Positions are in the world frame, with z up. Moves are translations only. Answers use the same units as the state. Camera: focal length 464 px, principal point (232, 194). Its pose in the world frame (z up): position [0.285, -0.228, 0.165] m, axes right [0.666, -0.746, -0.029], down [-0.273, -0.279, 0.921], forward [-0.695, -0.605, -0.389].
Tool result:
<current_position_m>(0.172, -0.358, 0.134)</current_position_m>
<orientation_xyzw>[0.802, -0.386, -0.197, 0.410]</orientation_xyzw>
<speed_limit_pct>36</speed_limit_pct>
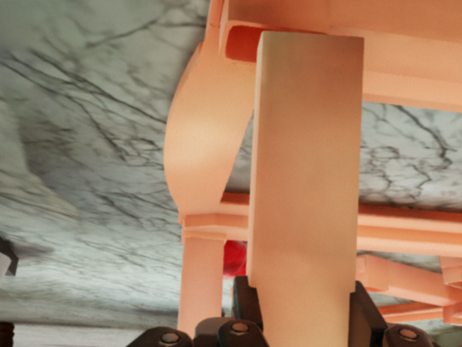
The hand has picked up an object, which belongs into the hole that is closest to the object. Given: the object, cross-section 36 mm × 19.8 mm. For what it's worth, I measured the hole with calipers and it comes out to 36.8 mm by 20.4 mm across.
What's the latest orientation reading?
[0.802, -0.386, -0.197, 0.410]
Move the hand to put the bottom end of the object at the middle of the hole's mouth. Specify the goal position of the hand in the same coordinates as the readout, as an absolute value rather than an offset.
(0.155, -0.357, 0.126)
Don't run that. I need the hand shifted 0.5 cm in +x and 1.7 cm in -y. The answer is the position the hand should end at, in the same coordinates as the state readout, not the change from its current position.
(0.177, -0.375, 0.134)
